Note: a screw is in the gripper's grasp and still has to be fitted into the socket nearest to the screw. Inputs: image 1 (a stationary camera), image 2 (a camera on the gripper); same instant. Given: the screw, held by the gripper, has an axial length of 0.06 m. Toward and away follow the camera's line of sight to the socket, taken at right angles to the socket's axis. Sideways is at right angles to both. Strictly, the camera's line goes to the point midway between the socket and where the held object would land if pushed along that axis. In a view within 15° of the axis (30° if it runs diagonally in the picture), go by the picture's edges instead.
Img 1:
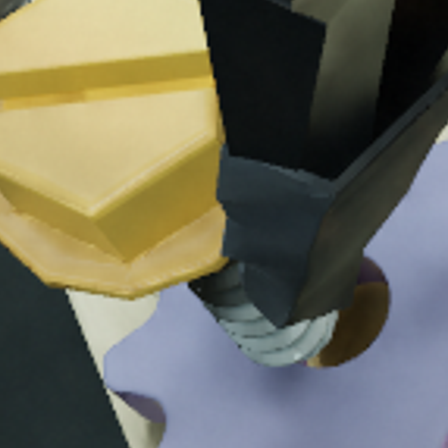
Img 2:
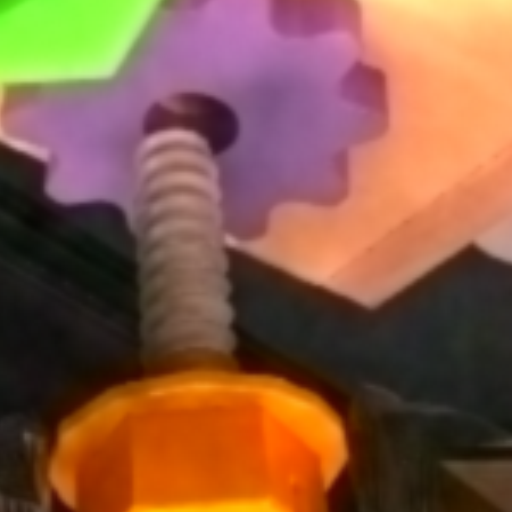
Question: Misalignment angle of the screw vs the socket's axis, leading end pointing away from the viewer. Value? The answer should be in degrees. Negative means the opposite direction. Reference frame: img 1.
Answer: 5.5
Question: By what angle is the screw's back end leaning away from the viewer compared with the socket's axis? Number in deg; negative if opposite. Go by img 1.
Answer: -5.5
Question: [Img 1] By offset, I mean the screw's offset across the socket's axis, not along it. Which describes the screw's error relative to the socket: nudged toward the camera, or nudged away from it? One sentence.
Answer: It's nudged away from the camera.
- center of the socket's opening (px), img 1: (330, 308)
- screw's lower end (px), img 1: (288, 318)
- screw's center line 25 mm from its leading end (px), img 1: (213, 223)
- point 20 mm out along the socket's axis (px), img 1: (251, 231)
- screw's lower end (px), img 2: (171, 153)
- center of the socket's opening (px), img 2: (191, 127)
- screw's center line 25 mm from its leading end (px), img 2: (182, 296)
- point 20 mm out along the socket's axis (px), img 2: (183, 242)
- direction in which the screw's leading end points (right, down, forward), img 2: [-0.04, -0.73, 0.68]
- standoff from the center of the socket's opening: 2.0 mm
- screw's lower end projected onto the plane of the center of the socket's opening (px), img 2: (172, 143)
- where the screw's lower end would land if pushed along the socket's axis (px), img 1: (295, 326)
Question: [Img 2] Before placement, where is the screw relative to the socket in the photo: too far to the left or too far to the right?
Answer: It's too far to the left.
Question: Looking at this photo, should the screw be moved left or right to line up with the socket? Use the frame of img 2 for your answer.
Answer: It should be moved right.
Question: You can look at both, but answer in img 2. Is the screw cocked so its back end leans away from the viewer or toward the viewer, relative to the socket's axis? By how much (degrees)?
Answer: 2.8° toward
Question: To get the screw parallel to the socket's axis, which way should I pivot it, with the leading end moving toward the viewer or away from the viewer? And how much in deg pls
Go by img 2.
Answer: 2.8° toward
